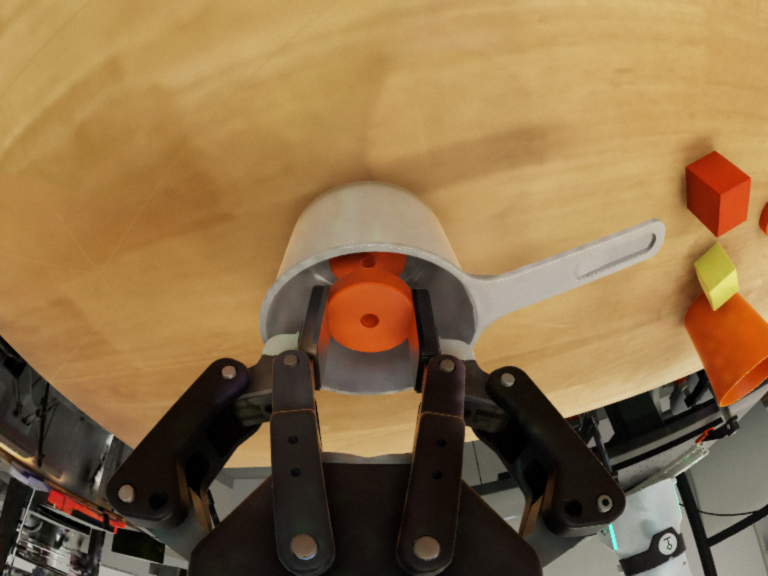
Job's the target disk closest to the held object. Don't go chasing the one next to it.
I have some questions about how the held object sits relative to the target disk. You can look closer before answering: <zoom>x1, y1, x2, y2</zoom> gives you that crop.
<zoom>270, 220, 460, 410</zoom>
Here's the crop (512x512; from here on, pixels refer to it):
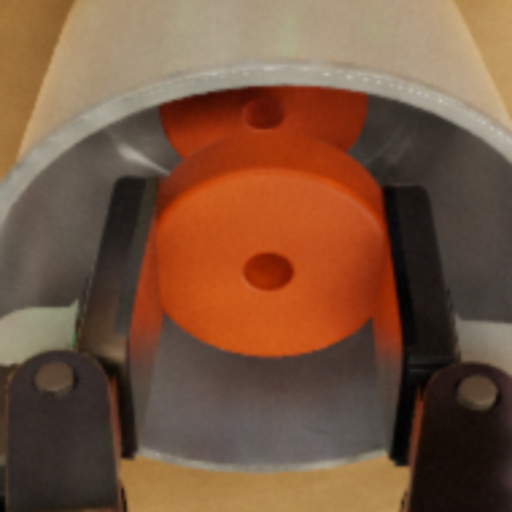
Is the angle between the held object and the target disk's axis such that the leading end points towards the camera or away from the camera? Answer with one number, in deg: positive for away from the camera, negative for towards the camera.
6
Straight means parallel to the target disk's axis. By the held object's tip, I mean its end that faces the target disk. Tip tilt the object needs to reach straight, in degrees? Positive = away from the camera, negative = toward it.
-6°
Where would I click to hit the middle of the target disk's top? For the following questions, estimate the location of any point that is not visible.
[263, 112]
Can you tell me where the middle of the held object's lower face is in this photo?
[270, 229]
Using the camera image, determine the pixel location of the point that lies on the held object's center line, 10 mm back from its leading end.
[269, 272]
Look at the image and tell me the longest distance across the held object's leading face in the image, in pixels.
239 px
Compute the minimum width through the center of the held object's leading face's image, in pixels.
185 px
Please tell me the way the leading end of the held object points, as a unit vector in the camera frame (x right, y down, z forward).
[-0.01, -0.59, 0.81]
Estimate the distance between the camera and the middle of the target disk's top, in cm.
17.5 cm
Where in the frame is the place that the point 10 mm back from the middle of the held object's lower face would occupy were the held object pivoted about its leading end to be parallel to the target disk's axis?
[272, 277]
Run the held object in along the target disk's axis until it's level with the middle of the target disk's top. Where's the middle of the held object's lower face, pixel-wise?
[264, 113]
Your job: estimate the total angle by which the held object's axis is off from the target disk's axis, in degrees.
7°
